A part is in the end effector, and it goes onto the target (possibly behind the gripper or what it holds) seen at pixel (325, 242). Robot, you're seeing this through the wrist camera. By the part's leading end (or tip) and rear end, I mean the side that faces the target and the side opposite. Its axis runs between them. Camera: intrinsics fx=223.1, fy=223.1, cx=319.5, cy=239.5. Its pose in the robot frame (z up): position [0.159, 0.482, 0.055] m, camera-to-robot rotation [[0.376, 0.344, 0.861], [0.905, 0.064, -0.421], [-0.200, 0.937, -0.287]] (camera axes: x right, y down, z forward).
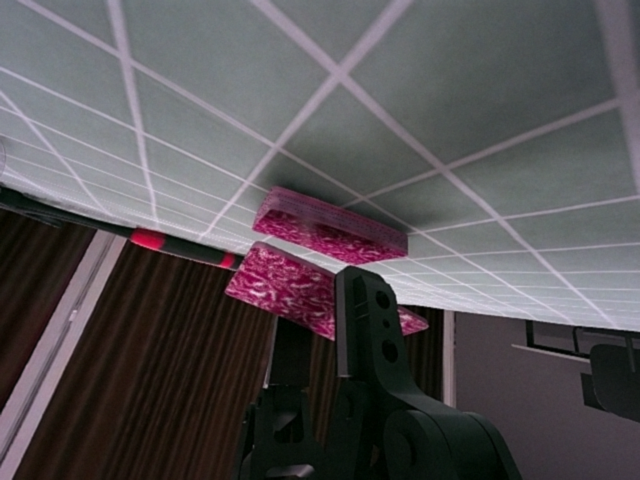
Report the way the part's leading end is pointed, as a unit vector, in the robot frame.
[0.38, -0.15, -0.91]

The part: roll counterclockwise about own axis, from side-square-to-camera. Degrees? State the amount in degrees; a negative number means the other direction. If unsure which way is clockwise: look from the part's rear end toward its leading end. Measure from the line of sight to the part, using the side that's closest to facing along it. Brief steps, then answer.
Across its leading end, its midline runs from (239, 266) to (386, 333)
Square to the camera, that would run from (238, 285) to (407, 322)
So it's rolled about 26° clockwise
=> -26

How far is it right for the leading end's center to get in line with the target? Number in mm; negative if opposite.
-4.1

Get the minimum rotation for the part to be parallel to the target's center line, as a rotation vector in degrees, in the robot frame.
[9, 23, 0]

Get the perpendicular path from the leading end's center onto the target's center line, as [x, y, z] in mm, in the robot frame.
[17.7, -12.1, 0.0]

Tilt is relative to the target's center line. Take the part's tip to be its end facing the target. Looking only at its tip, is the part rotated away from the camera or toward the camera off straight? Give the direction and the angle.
Away from the camera, 24°

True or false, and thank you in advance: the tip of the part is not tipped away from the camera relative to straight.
False

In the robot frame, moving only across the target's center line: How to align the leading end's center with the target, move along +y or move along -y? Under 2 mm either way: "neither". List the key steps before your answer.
Move right ≈ -4.1 mm, along [0.40, 0.92, 0.00]
Move farther from the camera ≈ 21.0 mm, along [0.92, -0.40, 0.00]
y: -4.1 × 0.92 + 21.0 × -0.4 = -12.2 mm
=> -y
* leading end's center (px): (321, 303)
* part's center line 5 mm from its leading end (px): (319, 312)
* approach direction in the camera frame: [0.20, -0.94, 0.29]
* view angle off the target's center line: 74 deg
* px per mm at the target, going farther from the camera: 0.4
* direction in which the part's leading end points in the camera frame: [0.19, -0.73, 0.65]
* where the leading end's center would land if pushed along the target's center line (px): (334, 233)
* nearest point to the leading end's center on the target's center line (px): (313, 302)
